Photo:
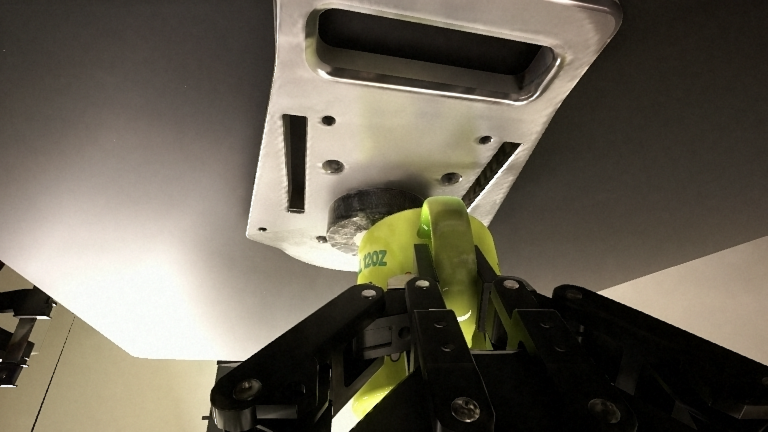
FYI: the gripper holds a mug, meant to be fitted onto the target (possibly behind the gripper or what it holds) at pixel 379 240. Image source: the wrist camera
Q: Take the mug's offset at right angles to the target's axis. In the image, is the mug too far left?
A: No

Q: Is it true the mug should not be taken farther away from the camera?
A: No

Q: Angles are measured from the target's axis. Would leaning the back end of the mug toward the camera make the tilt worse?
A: Yes

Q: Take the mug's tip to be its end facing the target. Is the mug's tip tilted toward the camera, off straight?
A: No.
